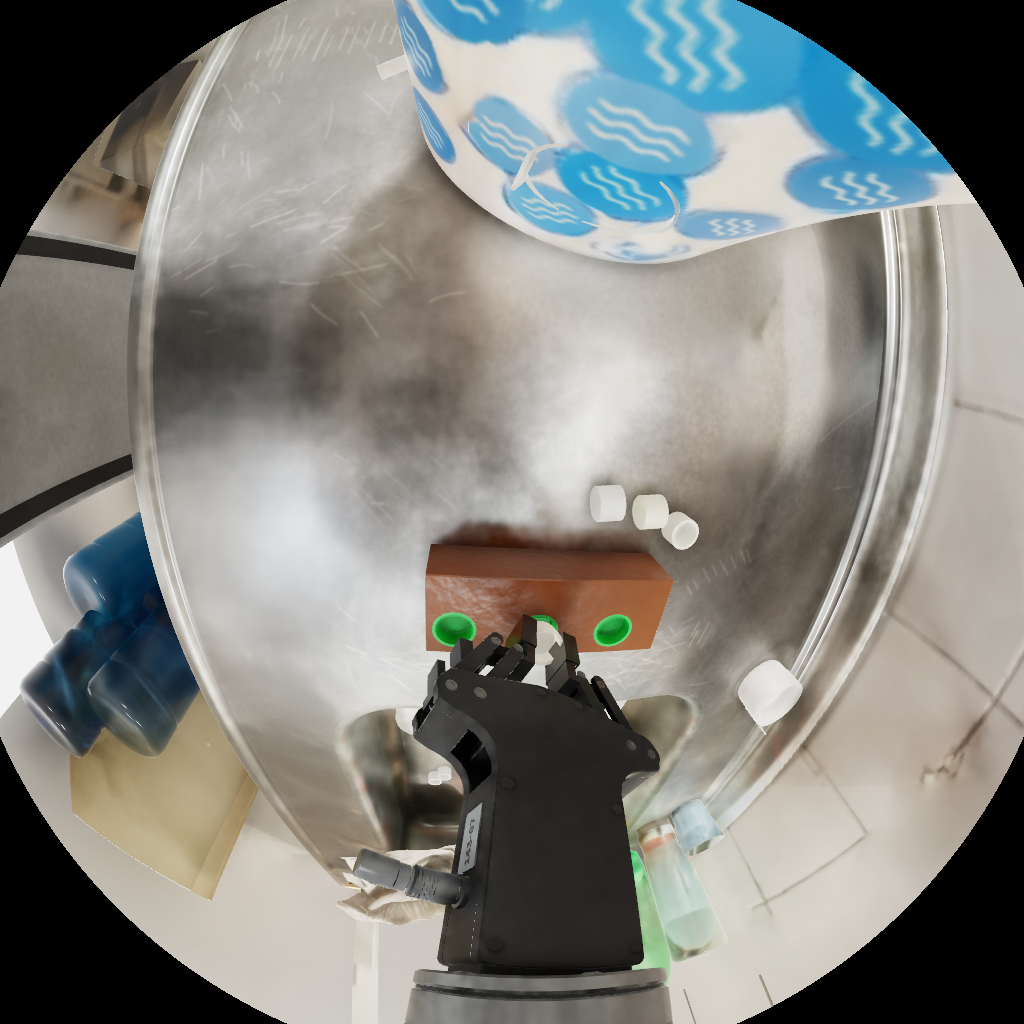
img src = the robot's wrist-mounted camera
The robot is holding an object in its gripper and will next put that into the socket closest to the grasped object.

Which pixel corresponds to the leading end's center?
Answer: (538, 638)
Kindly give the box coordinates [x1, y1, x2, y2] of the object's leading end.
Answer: [519, 620, 556, 655]
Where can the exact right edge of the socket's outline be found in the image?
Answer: (555, 627)
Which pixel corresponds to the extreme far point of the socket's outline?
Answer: (540, 645)
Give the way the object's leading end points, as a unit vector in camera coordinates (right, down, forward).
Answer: [-0.12, 0.03, 0.99]
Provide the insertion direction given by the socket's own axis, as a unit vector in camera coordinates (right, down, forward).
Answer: [-0.11, -0.35, 0.93]
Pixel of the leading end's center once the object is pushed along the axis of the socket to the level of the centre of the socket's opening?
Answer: (535, 627)
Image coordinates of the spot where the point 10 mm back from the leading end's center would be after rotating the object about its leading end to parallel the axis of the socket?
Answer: (541, 651)
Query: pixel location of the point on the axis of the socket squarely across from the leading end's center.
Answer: (540, 642)
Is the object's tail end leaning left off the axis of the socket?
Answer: no
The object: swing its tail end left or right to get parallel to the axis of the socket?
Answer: left
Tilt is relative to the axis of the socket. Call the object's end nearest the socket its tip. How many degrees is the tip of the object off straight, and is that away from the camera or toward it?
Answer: 21°, away from the camera
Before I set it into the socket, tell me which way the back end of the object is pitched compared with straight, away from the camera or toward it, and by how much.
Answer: Toward the camera by 21°
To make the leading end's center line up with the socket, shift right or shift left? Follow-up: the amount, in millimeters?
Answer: 0 mm
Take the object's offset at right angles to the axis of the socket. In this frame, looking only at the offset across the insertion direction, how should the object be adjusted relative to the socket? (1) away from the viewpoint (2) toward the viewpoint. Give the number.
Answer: 1
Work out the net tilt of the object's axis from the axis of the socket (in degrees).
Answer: 22 degrees
